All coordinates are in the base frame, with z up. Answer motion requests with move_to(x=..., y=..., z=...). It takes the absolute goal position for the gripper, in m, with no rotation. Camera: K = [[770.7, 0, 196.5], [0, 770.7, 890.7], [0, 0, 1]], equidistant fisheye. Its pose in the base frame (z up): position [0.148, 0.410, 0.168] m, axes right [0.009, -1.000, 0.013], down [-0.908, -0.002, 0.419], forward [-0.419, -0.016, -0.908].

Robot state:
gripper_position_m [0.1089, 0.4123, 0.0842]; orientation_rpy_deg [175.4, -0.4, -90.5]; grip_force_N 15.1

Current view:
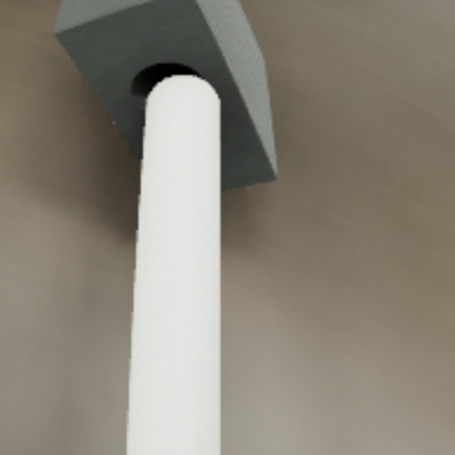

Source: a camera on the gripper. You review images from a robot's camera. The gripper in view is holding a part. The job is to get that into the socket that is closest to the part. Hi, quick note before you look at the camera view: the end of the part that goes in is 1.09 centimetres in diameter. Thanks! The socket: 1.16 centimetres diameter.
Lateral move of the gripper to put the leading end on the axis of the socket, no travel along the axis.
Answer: move_to(x=0.1087, y=0.4146, z=0.0838)
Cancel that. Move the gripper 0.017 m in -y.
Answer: move_to(x=0.1089, y=0.3953, z=0.0842)
